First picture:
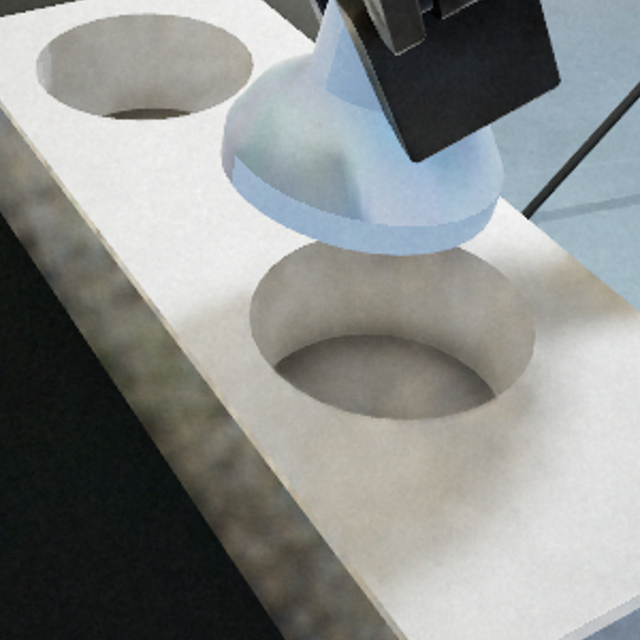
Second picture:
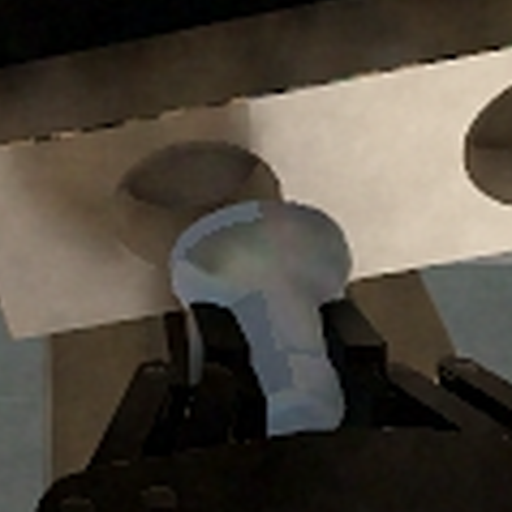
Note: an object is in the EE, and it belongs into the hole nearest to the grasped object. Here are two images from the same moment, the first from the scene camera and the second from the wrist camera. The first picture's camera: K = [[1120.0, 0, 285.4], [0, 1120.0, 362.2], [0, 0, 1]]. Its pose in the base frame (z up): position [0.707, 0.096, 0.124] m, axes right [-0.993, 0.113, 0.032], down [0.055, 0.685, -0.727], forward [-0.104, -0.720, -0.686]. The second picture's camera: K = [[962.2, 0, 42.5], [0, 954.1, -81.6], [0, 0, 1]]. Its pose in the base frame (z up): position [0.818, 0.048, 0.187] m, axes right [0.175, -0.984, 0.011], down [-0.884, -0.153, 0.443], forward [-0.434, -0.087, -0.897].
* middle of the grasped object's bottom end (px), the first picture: (358, 172)
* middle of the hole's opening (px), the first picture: (391, 316)
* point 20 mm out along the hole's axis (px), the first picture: (408, 189)
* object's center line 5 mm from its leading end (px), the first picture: (367, 137)
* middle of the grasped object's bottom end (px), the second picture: (258, 257)
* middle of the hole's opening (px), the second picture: (196, 208)
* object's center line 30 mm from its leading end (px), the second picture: (292, 404)
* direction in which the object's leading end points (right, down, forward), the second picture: [-0.02, -0.57, 0.82]
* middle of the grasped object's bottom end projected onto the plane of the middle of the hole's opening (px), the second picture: (241, 198)
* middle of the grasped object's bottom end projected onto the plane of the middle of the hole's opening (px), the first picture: (349, 275)
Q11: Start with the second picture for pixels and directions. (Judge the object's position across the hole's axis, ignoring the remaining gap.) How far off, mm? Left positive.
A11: -9.9 mm
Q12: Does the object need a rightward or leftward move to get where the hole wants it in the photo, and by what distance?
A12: Leftward, 9.9 mm
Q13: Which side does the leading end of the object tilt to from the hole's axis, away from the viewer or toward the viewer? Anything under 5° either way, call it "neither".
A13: toward
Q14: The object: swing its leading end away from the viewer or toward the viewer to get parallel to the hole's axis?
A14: away
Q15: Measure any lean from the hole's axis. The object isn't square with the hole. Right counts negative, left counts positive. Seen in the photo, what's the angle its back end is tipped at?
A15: 1.9°
